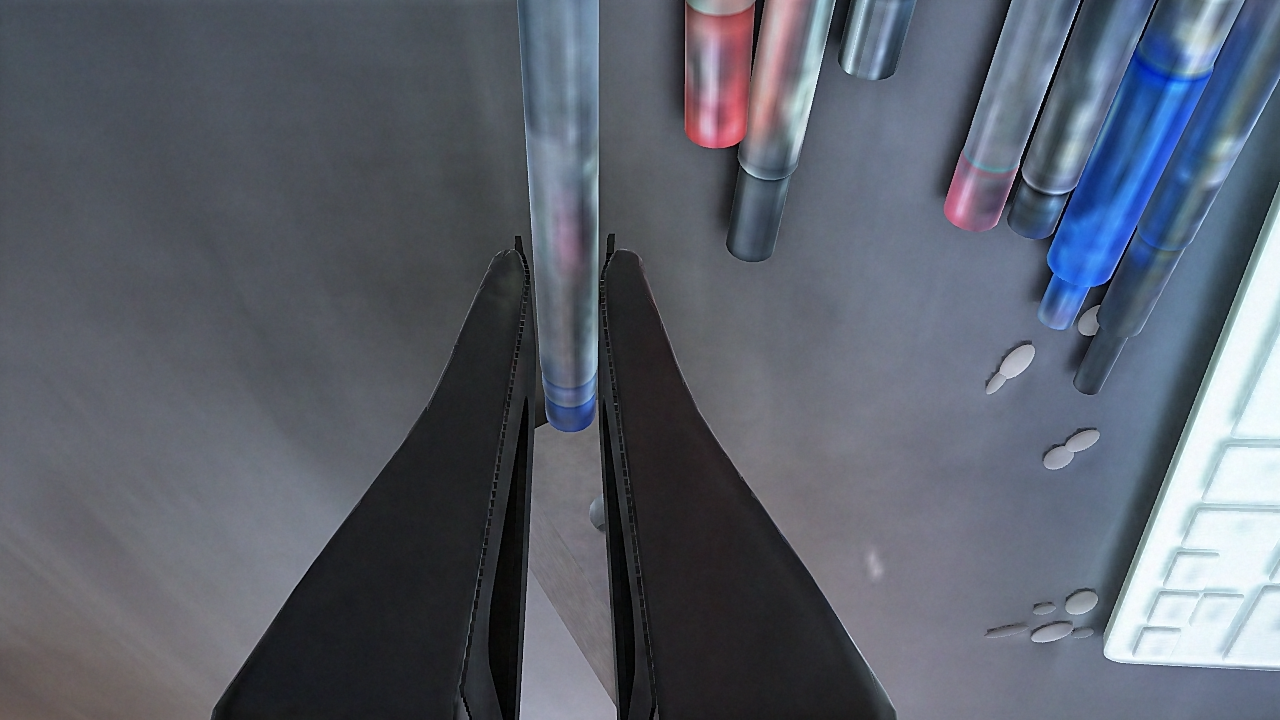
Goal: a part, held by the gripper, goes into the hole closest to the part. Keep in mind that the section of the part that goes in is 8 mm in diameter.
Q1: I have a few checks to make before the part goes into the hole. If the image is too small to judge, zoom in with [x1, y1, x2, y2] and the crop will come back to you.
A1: [320, 130, 800, 610]
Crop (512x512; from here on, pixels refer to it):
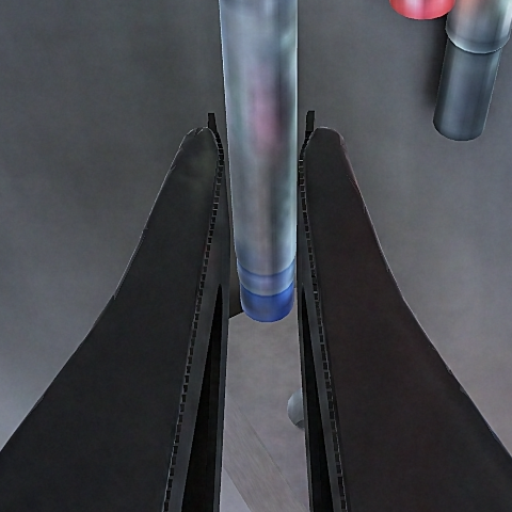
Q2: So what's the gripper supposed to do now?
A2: Shift the part 7.2 mm right and 4.5 mm to the far side. Then guide it straight in.
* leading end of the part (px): (267, 303)
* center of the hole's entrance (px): (314, 408)
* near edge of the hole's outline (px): (314, 432)
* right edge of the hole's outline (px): (342, 408)
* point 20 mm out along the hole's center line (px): (316, 339)
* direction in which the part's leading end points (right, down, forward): [-0.03, 0.64, 0.77]
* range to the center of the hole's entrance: 20.0 cm
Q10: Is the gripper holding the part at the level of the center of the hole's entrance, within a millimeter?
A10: no
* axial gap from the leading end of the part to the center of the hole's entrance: 35.2 mm
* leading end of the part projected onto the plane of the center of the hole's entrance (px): (271, 431)
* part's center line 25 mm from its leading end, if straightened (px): (264, 184)
